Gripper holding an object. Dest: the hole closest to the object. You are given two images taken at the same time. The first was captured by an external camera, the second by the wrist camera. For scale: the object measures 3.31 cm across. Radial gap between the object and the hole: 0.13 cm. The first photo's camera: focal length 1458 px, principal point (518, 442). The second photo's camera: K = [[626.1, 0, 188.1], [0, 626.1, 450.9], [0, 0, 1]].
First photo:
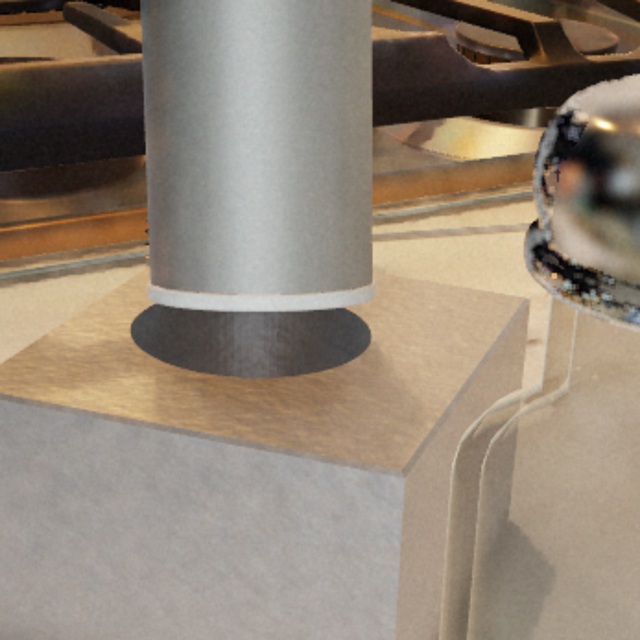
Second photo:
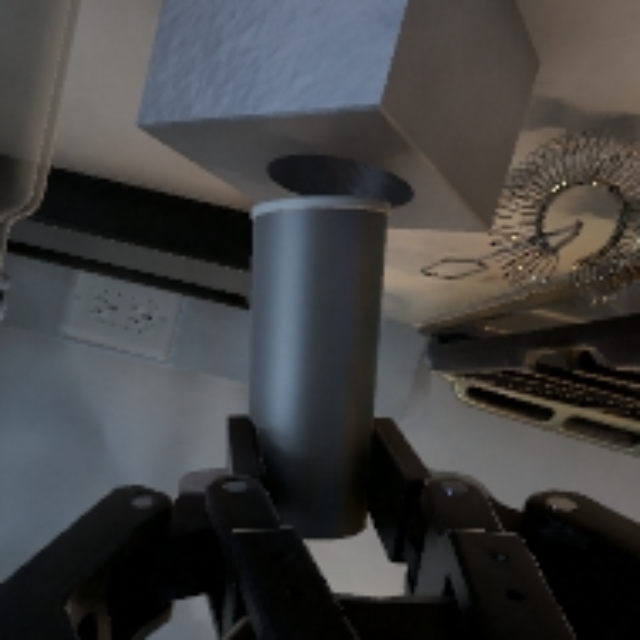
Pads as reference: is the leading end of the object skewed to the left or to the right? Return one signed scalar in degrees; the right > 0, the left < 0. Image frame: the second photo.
0
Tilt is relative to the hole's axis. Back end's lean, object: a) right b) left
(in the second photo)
a
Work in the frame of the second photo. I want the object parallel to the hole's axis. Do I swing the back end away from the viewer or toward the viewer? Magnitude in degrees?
toward, 6°
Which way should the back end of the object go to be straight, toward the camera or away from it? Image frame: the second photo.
Toward the camera, by 6°.
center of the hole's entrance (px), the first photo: (252, 330)
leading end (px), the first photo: (263, 297)
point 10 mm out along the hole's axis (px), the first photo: (253, 267)
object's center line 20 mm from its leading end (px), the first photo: (260, 159)
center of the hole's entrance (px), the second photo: (338, 184)
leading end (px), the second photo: (319, 208)
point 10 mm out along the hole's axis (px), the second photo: (327, 226)
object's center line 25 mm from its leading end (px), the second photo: (314, 313)
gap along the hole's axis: 6.3 mm
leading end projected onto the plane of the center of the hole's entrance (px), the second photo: (326, 181)
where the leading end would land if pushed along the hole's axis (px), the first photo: (262, 337)
